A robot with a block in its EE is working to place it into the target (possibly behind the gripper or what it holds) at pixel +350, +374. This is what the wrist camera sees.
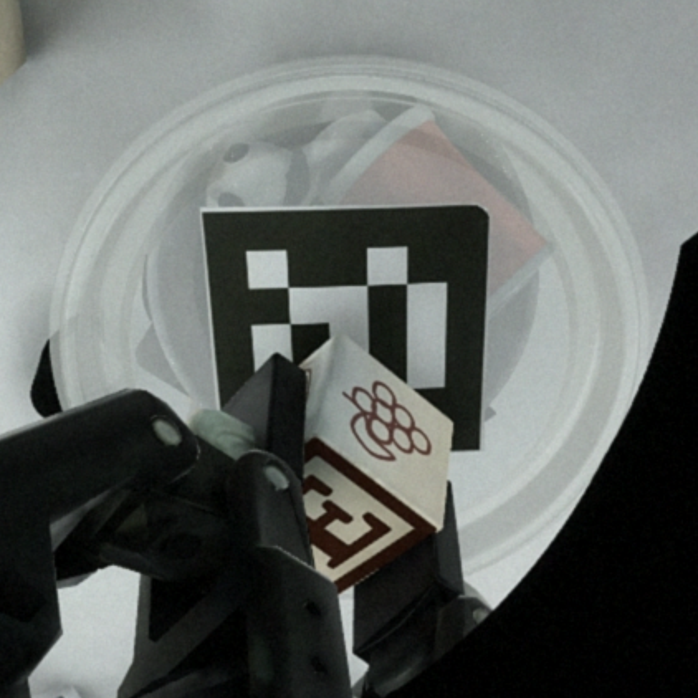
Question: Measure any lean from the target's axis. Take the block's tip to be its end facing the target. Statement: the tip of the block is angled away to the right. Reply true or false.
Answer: true
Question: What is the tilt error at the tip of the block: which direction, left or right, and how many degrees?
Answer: Right, 9.8°
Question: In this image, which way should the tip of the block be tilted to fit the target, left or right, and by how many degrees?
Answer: Left, 9.8 degrees
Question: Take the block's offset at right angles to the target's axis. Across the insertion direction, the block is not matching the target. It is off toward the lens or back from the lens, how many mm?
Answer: Back from the lens, 4.5 mm.
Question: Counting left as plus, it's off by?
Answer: 1.1 mm
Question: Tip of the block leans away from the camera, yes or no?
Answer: No
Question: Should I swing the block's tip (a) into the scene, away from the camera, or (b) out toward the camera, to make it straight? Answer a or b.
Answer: a
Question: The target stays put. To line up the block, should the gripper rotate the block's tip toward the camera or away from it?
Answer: Rotate the tip 10.3° away from the camera.
